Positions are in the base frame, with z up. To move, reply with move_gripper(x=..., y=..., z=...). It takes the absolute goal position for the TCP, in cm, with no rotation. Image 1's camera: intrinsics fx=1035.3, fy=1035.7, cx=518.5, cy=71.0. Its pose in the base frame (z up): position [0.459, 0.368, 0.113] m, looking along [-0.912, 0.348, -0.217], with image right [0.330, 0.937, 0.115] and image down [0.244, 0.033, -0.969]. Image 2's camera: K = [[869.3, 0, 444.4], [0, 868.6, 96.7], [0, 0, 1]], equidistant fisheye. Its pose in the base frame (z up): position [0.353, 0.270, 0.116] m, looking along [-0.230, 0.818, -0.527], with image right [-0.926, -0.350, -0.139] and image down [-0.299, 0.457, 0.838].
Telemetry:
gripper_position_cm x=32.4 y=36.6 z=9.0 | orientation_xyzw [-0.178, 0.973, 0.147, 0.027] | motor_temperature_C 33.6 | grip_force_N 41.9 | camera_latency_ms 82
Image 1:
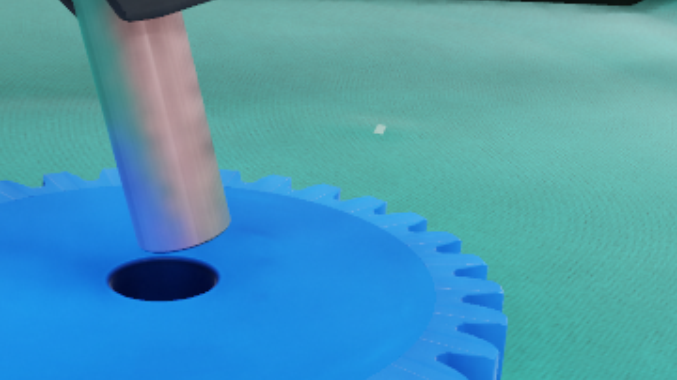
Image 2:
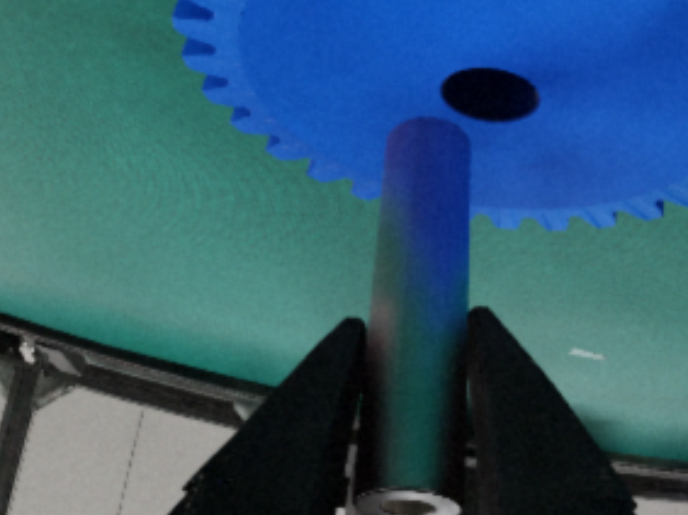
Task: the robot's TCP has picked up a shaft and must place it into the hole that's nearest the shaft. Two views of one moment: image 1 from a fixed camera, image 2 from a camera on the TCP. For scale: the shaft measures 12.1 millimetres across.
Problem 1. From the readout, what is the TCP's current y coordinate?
36.6 cm

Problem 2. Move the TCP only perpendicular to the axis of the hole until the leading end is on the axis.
move_gripper(x=31.7, y=36.4, z=9.0)

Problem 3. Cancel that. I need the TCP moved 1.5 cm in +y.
move_gripper(x=32.4, y=38.1, z=9.0)
